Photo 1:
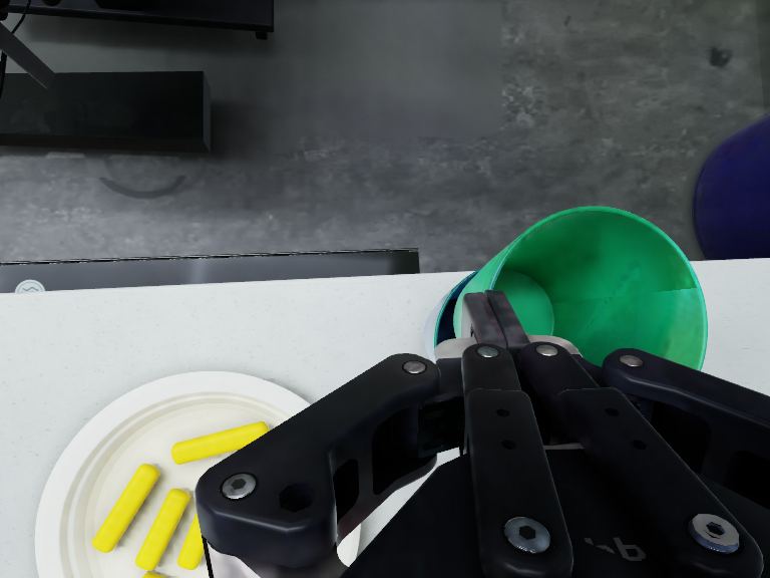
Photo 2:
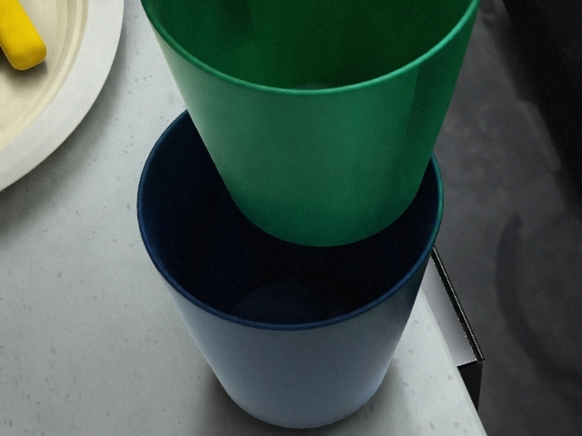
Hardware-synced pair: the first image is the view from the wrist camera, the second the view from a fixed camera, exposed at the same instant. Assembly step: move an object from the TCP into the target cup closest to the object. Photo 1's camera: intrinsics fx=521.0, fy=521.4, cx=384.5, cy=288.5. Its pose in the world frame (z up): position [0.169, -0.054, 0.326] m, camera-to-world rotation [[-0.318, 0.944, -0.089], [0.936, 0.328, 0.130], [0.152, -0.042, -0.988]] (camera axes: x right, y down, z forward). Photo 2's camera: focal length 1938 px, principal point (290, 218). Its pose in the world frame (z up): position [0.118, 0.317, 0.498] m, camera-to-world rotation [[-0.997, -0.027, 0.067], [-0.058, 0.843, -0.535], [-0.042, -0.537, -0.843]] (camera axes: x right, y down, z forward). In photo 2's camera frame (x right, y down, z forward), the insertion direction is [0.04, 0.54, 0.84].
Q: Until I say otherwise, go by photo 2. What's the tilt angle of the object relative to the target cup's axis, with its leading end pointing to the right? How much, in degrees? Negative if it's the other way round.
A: 0

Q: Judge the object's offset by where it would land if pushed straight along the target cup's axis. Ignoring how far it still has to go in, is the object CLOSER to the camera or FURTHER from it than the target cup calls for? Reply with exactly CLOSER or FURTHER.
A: FURTHER

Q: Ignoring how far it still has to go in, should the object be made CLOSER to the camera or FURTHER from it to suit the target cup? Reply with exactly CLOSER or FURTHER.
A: CLOSER

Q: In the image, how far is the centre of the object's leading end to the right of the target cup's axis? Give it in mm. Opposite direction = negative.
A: 9
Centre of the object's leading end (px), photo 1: (504, 320)
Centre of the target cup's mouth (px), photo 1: (513, 342)
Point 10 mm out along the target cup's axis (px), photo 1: (521, 343)
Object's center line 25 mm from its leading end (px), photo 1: (526, 321)
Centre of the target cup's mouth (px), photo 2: (289, 195)
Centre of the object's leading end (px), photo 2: (323, 163)
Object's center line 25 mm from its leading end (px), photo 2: (320, 105)
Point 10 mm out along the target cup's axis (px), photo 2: (288, 173)
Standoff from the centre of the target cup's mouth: 3 mm
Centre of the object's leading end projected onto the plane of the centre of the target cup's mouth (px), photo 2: (324, 168)
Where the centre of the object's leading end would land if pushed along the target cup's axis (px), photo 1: (502, 320)

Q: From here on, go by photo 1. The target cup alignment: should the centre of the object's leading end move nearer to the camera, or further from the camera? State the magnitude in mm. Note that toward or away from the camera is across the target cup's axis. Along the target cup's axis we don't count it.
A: 6 mm further

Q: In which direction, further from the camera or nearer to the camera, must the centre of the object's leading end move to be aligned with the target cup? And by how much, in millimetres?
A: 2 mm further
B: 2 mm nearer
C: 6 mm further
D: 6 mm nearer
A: C
